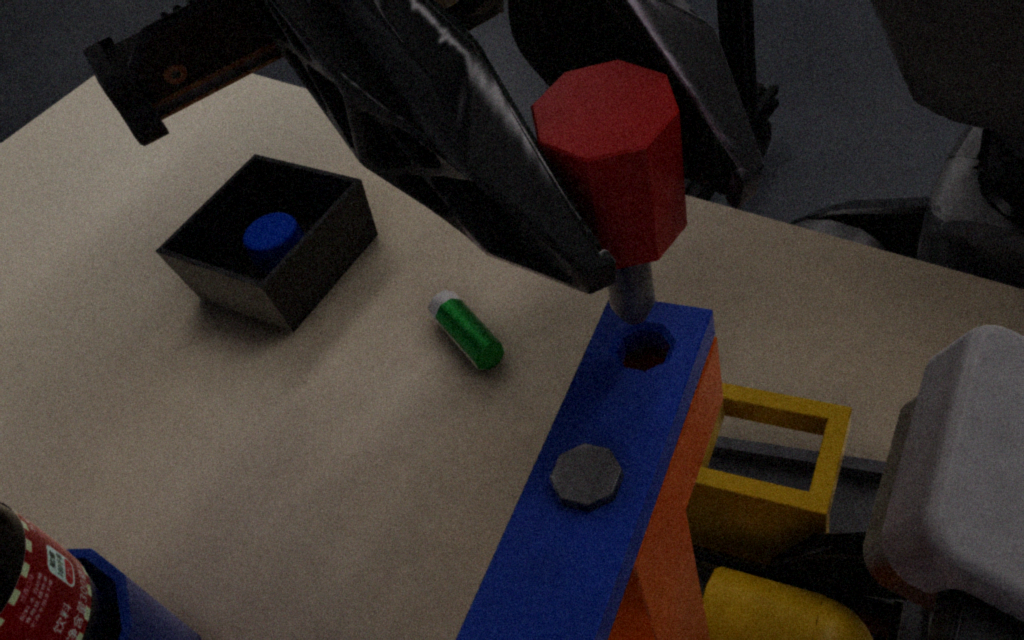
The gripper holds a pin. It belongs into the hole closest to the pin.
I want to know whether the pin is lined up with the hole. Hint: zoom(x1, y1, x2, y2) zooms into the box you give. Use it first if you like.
zoom(450, 140, 750, 440)
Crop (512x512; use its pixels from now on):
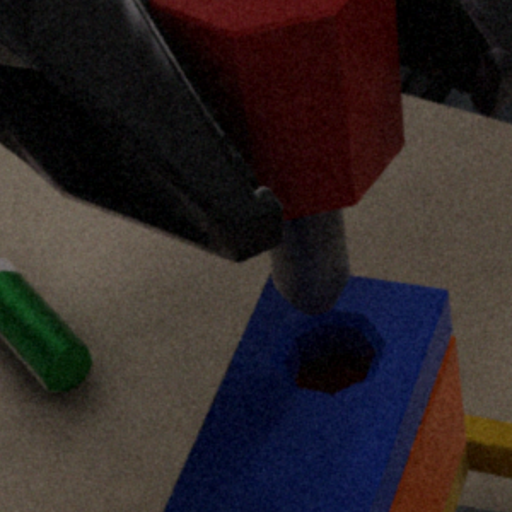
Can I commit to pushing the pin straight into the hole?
Not yet. Swing the pin's rear end 5° to the far side, pivoting on its leading end. Then slide it straight in.
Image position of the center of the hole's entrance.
(328, 351)
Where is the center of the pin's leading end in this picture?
(315, 298)
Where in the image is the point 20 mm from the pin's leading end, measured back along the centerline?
(292, 152)
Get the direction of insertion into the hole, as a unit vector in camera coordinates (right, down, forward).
[0.23, 0.65, 0.72]
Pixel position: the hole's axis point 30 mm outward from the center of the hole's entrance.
(280, 119)
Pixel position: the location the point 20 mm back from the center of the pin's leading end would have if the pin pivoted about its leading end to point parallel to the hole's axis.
(282, 140)
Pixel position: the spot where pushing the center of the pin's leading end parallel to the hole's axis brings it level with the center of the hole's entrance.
(325, 351)
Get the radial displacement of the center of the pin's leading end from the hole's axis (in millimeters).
0.2 mm
